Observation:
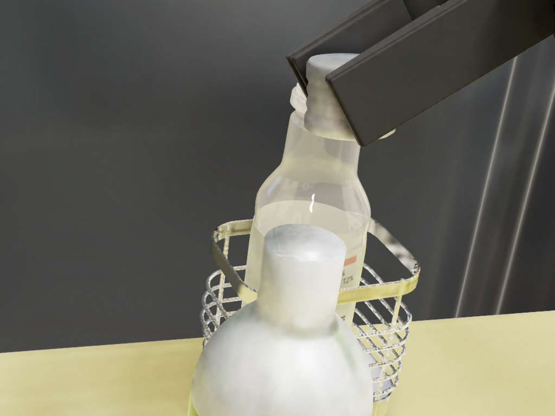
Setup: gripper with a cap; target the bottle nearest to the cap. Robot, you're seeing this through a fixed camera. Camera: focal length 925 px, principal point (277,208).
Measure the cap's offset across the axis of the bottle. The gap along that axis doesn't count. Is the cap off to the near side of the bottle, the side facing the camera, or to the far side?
far
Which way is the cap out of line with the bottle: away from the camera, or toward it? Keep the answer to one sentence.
It is out of line away from the camera.
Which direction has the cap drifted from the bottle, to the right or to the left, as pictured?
It has drifted to the right.
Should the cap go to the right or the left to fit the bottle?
It should go to the left.
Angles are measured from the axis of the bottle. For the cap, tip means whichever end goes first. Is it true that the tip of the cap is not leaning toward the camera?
No
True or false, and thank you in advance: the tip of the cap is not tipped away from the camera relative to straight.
True
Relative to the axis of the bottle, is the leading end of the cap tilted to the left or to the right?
Right
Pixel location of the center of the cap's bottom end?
(349,130)
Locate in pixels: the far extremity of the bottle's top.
(308,224)
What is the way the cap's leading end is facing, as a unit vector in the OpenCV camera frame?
[-0.03, 0.95, 0.32]
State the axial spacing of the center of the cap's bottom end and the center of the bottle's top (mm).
38 mm
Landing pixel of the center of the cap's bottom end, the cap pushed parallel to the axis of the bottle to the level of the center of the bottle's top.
(331,234)
